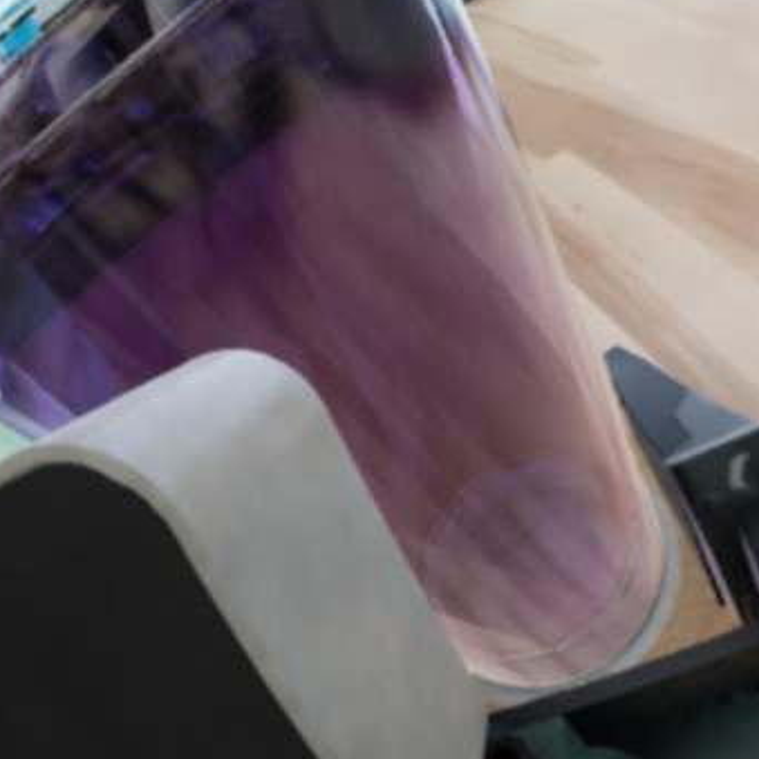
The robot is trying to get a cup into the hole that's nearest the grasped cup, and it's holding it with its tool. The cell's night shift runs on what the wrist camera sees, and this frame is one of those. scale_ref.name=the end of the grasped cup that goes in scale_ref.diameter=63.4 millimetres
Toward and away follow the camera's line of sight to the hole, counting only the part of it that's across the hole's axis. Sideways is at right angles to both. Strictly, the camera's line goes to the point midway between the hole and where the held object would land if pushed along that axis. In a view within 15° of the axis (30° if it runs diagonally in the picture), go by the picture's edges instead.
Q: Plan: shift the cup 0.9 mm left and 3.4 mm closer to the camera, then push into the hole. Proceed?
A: Not yet. That move goes the wrong way. Move the cup 0.9 mm left and 3.4 mm farther from the camera. Then slide it straight in.
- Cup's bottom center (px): (544, 570)
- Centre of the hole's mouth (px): (544, 575)
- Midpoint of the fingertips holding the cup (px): (455, 438)
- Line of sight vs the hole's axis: 31 deg
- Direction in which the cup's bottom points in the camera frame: [0.42, 0.59, 0.68]
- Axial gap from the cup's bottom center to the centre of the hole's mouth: 7.2 mm
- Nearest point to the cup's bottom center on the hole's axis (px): (534, 564)
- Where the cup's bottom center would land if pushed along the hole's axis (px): (554, 581)
